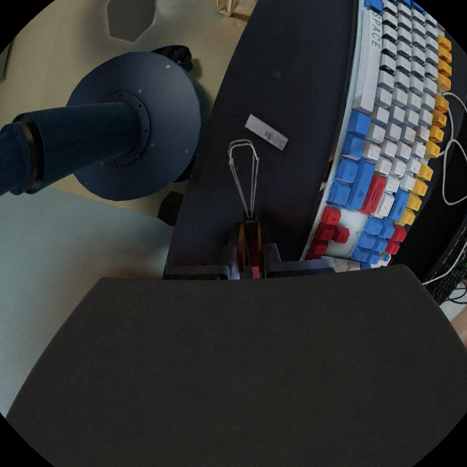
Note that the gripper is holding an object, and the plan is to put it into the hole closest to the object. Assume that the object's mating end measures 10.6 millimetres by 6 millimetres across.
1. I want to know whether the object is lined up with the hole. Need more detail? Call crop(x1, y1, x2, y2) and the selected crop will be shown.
crop(210, 220, 310, 320)
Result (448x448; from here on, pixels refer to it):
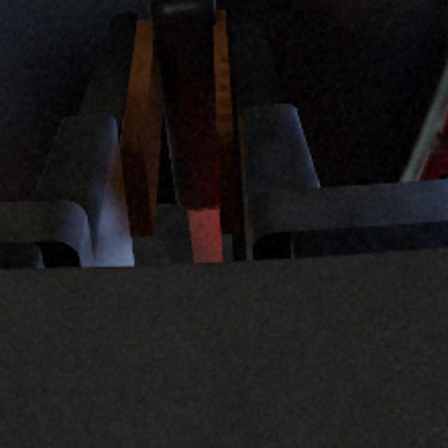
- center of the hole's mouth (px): [190, 269]
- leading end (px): [206, 257]
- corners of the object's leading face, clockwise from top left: [190, 239], [217, 235], [223, 276], [196, 280]
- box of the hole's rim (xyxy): [170, 242, 211, 297]
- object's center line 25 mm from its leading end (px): [200, 192]
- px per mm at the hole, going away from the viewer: 3.8
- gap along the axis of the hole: 2 mm
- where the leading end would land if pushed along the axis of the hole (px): [205, 263]
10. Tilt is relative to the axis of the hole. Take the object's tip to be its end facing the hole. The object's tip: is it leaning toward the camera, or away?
away
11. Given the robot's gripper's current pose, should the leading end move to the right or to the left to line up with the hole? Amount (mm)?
3 mm left
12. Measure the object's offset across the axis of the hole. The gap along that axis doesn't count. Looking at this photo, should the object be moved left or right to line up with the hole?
It should be moved left.
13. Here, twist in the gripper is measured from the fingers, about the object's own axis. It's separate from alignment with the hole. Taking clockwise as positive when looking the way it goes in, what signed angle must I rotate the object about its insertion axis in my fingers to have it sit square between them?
6°
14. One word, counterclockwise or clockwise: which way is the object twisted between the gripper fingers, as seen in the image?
counterclockwise
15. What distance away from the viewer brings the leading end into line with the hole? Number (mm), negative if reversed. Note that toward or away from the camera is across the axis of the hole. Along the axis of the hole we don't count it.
-3
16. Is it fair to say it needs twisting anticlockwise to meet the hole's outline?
No
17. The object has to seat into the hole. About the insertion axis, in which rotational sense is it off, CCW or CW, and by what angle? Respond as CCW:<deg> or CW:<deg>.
CCW:5
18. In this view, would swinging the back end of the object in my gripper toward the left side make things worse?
Yes
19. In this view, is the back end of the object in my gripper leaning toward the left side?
Yes
